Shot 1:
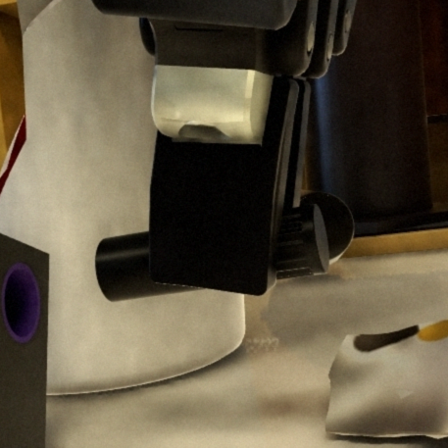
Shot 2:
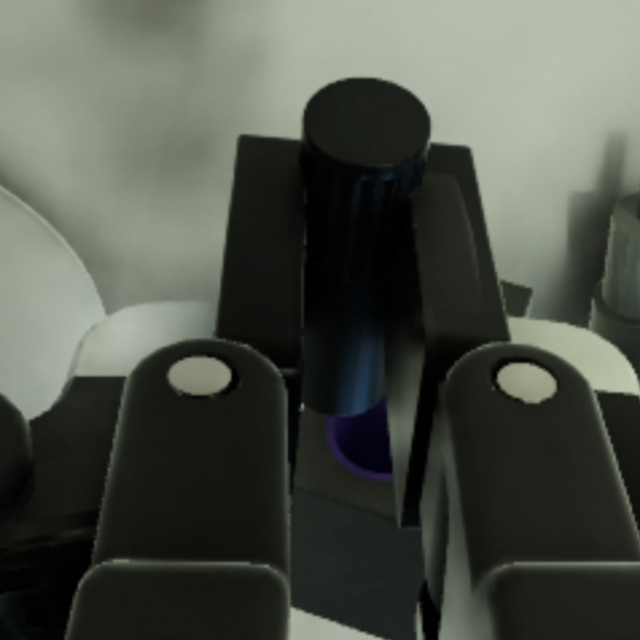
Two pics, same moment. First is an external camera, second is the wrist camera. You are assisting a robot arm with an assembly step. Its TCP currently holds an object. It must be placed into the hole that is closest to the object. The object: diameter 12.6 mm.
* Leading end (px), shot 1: (109, 270)
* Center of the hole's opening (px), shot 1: (21, 302)
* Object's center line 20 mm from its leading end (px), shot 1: (205, 255)
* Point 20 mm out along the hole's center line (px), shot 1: (119, 295)
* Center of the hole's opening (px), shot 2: (385, 429)
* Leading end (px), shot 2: (338, 372)
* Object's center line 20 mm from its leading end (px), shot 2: (351, 264)
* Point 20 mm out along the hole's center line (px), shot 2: (391, 326)
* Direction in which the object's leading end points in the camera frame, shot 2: [-0.11, 0.73, 0.68]
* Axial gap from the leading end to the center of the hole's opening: 16 mm
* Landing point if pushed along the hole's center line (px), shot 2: (337, 454)
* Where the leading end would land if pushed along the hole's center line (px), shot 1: (33, 276)

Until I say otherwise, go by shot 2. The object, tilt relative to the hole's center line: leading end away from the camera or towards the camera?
Away

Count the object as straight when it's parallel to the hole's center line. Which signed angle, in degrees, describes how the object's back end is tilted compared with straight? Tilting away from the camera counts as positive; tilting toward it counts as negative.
-4°

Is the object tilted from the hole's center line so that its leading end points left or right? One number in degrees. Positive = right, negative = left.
-3

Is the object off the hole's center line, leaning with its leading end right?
No

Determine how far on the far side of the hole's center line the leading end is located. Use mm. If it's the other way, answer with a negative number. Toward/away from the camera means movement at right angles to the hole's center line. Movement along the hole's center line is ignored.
-4

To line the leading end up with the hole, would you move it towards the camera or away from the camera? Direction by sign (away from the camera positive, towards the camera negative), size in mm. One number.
4

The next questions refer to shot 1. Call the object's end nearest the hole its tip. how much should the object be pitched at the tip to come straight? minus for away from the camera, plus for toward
+4°
